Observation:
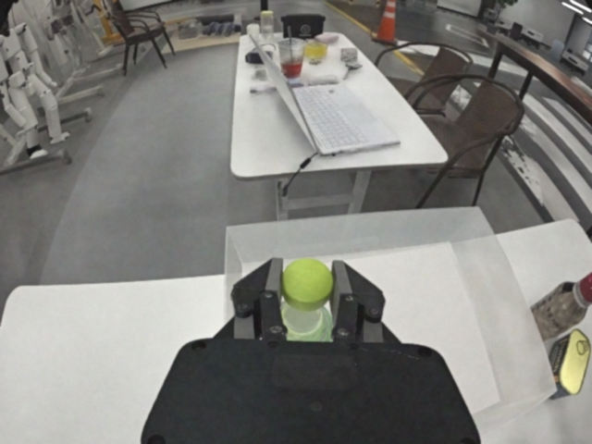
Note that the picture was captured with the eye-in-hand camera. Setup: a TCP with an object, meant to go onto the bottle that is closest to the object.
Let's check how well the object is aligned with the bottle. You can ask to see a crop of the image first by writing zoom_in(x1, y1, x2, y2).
zoom_in(240, 260, 350, 370)
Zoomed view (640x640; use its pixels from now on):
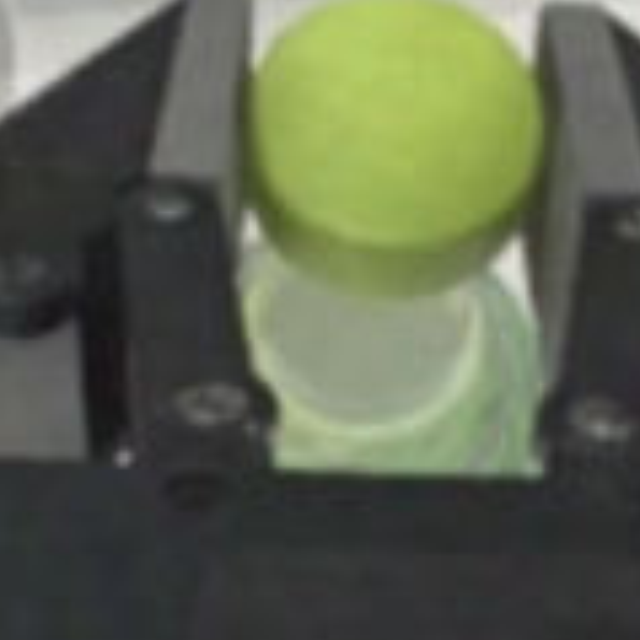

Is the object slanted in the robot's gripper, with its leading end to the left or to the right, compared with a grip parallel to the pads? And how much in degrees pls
0°

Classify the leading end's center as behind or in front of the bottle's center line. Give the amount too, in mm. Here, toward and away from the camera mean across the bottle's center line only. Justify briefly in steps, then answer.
Leading end at (388, 166), bottle at (366, 295)
Gap along the axis ≈ 30.2 mm
Pushed straight on, it lands at (375, 274)
Its miss has a component of 22.4 px away from the viewer
Scale that way ≈ 7.81 px/mm
Offset = 22.4 / 7.81 = 2.9 mm
So: behind, 2.9 mm

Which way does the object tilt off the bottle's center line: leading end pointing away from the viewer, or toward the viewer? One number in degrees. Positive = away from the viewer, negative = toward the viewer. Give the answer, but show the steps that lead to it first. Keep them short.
If it were straight, the object would be seen about 25° from end-on
It's seen about 26° from end-on
Its tail end leans 26 - 25 = 1° away from the viewer, so its leading end points toward the viewer
So: -1

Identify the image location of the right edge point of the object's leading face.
(534, 182)

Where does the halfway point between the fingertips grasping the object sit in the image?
(390, 112)

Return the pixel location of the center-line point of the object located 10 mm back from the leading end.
(394, 122)

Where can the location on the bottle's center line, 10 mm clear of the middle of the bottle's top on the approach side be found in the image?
(370, 264)

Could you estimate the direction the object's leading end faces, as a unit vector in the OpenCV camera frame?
[-0.02, 0.63, 0.78]

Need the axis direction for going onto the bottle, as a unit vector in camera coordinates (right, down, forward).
[-0.02, 0.62, 0.78]
